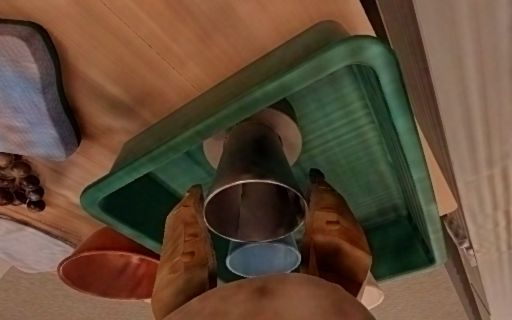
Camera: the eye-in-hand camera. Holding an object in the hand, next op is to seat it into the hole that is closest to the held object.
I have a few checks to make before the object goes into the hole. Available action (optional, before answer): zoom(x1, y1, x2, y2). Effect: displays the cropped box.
zoom(150, 60, 340, 250)
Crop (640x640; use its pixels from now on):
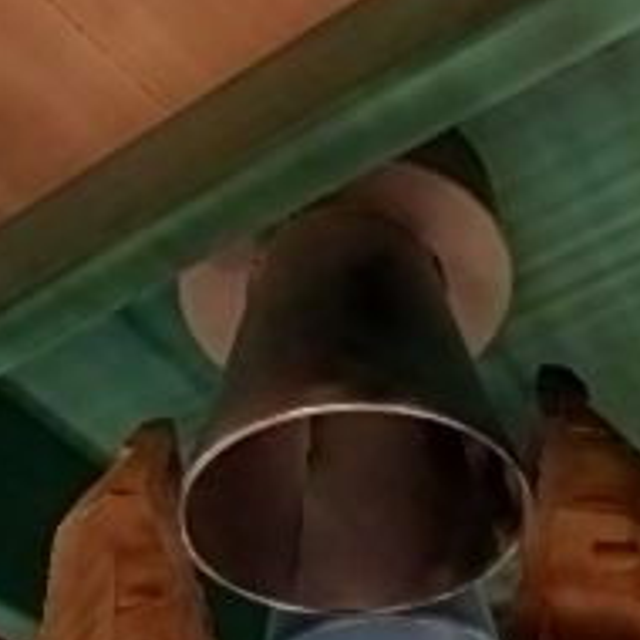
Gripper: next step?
Shift the object 12.4 mm to the far side. Then guide it straight in.
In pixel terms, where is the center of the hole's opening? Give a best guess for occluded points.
x=346, y=297
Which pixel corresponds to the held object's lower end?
x=345, y=273
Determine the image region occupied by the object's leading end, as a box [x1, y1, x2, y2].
[259, 203, 430, 334]
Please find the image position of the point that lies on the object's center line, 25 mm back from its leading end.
x=347, y=340
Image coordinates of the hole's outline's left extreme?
x=246, y=302
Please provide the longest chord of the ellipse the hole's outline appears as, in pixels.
201 px
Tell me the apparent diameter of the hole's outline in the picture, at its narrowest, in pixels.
151 px
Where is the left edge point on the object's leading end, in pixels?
x=260, y=276
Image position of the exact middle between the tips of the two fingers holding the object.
x=348, y=420
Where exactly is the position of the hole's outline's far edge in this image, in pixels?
x=350, y=367
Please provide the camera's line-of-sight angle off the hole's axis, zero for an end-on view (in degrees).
41°
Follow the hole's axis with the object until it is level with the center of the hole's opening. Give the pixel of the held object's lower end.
x=344, y=261
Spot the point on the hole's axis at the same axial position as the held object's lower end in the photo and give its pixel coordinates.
x=347, y=308
